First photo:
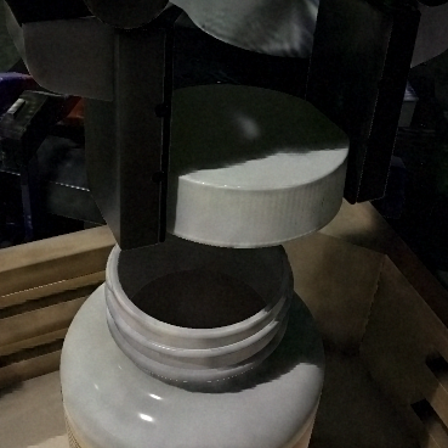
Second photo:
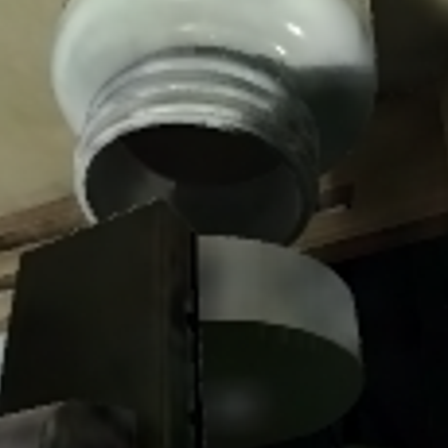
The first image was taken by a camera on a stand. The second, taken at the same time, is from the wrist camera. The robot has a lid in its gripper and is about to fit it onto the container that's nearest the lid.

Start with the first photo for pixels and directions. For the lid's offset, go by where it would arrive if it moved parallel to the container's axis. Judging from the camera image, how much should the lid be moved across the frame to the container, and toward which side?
5.4 mm toward the left
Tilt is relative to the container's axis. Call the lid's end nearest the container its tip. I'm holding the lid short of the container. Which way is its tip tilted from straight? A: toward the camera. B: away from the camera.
A
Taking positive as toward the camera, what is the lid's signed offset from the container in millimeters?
-3.5 mm
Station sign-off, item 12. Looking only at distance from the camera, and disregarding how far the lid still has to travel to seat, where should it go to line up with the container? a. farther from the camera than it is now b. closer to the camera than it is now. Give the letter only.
b
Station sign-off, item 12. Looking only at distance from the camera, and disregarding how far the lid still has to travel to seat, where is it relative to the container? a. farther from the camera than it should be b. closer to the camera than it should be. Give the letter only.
a
